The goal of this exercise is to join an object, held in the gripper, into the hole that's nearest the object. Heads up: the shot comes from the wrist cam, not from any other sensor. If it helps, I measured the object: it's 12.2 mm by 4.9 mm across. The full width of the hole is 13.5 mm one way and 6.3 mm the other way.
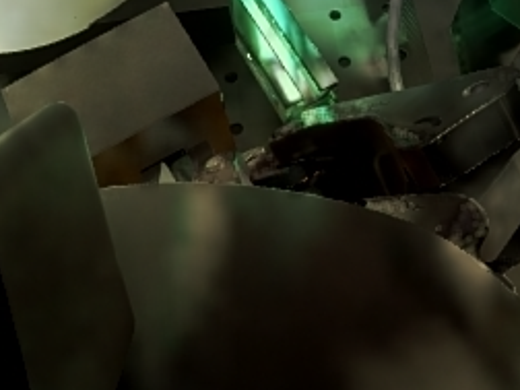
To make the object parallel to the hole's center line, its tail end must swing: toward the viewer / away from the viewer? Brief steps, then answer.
If it were straight, the object would be seen about 65° from end-on
It's seen about 77° from end-on
Its tail end leans 77 - 65 = 12° away from the viewer, so its leading end points toward the viewer
So: toward
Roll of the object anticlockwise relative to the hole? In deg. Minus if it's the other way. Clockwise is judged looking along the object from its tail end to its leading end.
1
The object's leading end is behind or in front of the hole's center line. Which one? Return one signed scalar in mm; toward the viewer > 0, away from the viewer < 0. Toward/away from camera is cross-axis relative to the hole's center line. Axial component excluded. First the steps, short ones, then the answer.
Leading end at (180,158), hole at (163,163)
Gap along the axis ≈ 2.5 mm
Pushed straight in, it lands at (176,151)
Its miss has a component of 4.4 px toward the viewer
Scale that way ≈ 1.43 px/mm
Offset = 4.4 / 1.43 = 3.1 mm
So: 3.1
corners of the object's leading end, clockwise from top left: (163,165), (195,148), (197,151), (165,168)
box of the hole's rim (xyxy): [141, 149, 185, 178]
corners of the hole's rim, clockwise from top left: (141,170), (181,149), (185,157), (146,178)
